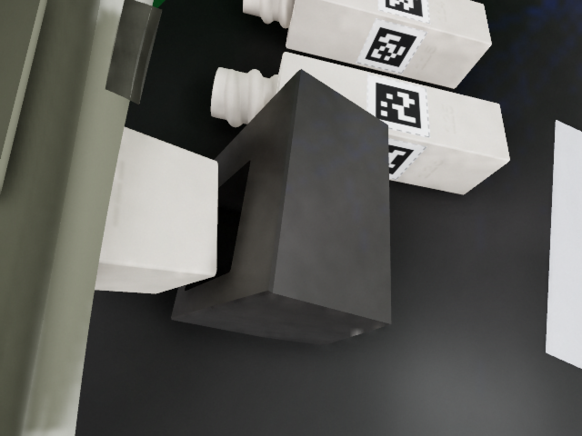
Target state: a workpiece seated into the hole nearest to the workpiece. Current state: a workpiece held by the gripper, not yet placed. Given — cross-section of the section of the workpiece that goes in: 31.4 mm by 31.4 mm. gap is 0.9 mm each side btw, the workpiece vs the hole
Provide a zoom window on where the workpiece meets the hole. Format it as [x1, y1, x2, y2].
[20, 80, 330, 390]
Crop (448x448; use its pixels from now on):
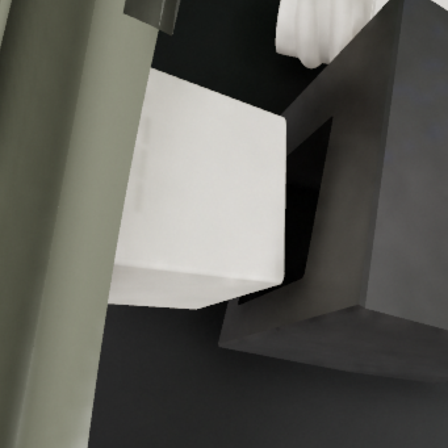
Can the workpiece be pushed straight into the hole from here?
Not yet. Tilt the workpiece's rear end 5° up in the image and 14° away from the camera, pivoting on its leading end. Move the workpiece 3 mm up in the image and 1 mm away from the camera. Then push it straight in.
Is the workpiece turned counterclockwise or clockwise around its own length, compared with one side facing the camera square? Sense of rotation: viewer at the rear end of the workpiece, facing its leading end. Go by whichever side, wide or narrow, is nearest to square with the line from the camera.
Counterclockwise
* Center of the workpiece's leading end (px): (240, 218)
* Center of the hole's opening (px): (282, 215)
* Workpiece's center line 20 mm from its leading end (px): (135, 196)
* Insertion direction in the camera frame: [0.82, 0.32, 0.48]
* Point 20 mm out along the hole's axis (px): (185, 182)
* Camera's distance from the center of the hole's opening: 10.9 cm
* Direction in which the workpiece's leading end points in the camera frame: [0.70, 0.21, 0.69]
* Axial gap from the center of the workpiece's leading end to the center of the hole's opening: 8 mm
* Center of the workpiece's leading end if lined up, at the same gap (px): (245, 202)
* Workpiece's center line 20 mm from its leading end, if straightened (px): (133, 183)
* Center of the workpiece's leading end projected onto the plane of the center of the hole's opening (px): (279, 230)
